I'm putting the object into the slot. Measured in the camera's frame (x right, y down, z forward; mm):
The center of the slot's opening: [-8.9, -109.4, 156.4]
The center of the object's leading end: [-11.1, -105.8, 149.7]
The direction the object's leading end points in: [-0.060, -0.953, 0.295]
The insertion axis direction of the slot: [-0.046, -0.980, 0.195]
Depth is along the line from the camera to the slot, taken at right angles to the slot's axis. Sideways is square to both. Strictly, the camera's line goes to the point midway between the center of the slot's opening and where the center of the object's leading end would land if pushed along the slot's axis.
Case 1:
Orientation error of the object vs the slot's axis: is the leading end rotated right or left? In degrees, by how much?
1° left

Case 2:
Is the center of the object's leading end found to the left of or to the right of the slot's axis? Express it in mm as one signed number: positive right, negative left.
-2.6

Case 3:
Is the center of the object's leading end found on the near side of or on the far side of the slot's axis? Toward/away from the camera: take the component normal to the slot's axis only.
near side

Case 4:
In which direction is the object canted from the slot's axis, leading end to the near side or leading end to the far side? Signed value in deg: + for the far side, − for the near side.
+6
